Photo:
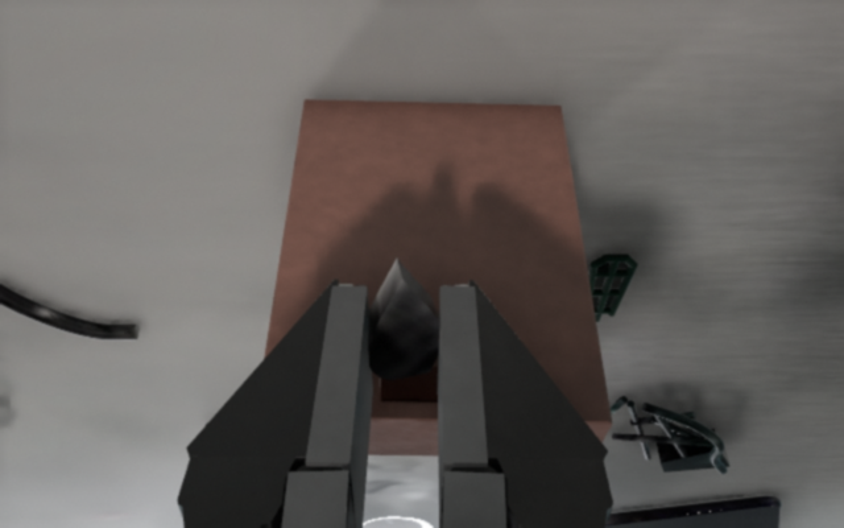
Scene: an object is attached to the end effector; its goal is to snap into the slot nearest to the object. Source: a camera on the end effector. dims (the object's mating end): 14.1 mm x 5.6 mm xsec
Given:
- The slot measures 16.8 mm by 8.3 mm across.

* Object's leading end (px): [402, 367]
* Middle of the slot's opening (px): [419, 383]
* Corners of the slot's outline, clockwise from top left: [379, 365], [460, 366], [461, 402], [378, 401]
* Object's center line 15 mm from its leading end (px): [403, 311]
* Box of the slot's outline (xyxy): [378, 365, 461, 402]
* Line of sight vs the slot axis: 28 degrees
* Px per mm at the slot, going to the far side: 4.3
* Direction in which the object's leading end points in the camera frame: [-0.03, 0.76, 0.65]
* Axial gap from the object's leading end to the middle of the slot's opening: 12 mm
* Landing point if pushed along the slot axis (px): [402, 396]
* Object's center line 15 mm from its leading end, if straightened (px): [402, 325]
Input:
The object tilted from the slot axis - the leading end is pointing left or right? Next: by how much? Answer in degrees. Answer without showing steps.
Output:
0 degrees
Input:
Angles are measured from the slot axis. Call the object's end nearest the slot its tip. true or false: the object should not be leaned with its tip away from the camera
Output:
false
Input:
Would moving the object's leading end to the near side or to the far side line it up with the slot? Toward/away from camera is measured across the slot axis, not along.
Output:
Far side
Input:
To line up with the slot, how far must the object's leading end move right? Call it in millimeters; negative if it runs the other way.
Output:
4
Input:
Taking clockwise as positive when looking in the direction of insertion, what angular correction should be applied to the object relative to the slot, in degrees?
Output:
11°
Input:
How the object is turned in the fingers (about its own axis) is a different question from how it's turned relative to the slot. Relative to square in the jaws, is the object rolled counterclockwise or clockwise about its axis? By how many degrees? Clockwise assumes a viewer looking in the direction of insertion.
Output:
11 degrees counterclockwise
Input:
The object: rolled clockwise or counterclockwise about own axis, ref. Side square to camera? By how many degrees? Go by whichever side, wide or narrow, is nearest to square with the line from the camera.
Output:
10 degrees counterclockwise
